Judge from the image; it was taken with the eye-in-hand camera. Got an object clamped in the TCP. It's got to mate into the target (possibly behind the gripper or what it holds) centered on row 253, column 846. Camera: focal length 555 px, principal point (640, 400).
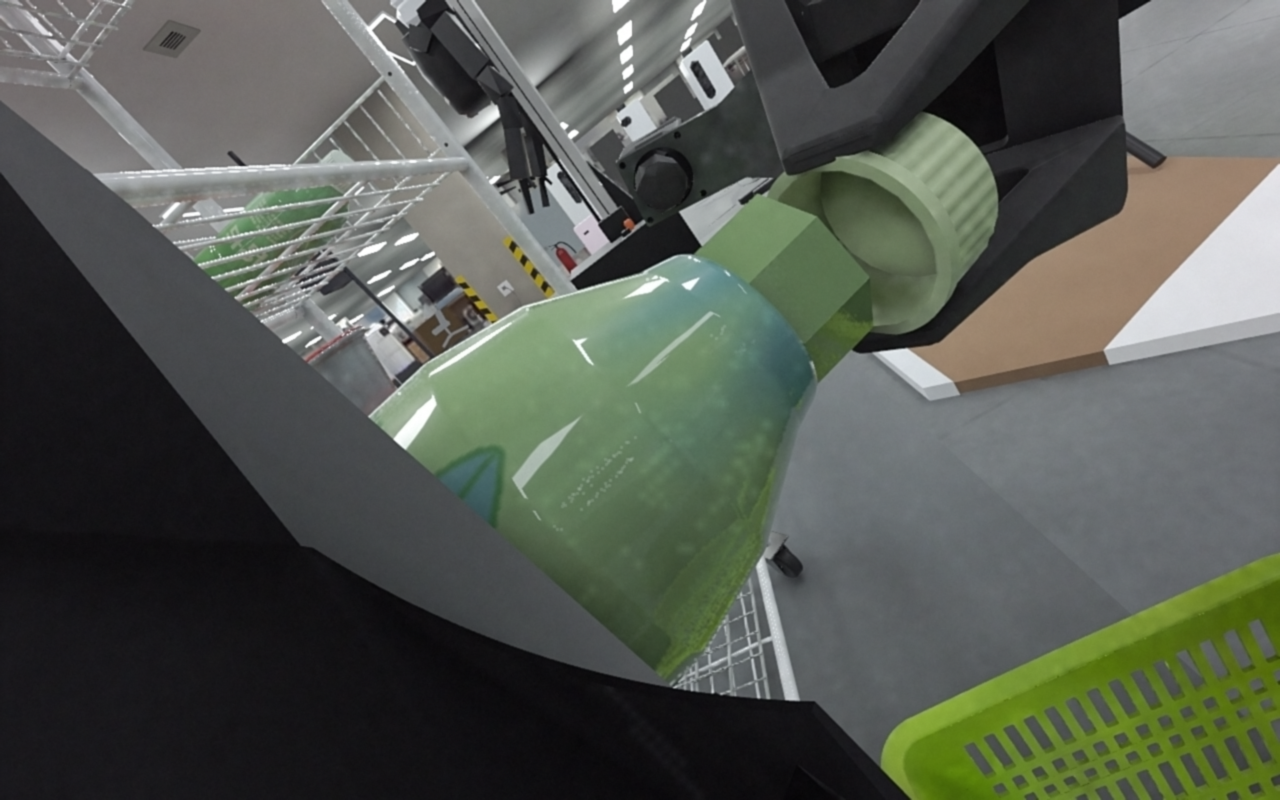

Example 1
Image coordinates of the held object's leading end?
(800, 269)

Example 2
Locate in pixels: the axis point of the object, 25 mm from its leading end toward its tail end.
(683, 386)

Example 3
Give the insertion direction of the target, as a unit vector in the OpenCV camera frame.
[0.67, -0.67, 0.30]

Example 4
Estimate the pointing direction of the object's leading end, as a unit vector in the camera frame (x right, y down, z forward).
[0.71, -0.70, 0.11]

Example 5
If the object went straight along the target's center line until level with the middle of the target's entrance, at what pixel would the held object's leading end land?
(836, 231)

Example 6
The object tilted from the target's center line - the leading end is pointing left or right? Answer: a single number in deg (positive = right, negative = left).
1

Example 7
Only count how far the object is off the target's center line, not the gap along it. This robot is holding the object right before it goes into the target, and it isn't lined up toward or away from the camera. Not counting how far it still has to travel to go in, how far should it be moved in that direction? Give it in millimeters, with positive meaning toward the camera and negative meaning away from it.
-2.0 mm

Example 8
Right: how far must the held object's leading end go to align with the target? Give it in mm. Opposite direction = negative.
3.5

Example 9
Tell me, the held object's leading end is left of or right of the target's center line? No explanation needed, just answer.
left

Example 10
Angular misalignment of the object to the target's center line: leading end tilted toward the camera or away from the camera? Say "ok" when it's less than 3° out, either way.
toward

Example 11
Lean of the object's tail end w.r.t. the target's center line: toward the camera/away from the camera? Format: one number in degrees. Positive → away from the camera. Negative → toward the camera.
12
